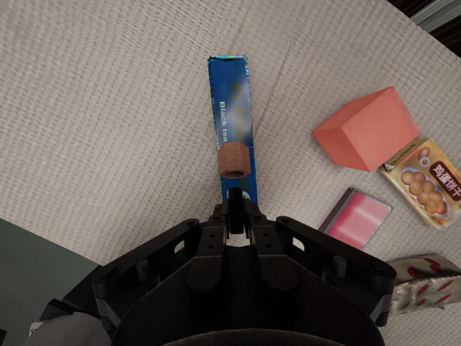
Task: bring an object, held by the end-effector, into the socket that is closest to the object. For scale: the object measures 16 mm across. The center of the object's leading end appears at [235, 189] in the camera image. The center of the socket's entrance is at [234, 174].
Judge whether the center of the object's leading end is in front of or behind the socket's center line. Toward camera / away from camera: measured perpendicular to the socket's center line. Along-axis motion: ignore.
Behind
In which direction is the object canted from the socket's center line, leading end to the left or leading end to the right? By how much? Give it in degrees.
1° right
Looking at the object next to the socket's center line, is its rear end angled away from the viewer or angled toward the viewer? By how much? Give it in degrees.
9° toward
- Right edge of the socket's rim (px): [244, 173]
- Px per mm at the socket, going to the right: 1.0
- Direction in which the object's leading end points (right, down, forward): [-0.02, -0.88, 0.47]
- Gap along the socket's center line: 14.2 mm
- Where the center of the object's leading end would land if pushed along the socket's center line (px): [234, 177]
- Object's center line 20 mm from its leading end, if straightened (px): [236, 208]
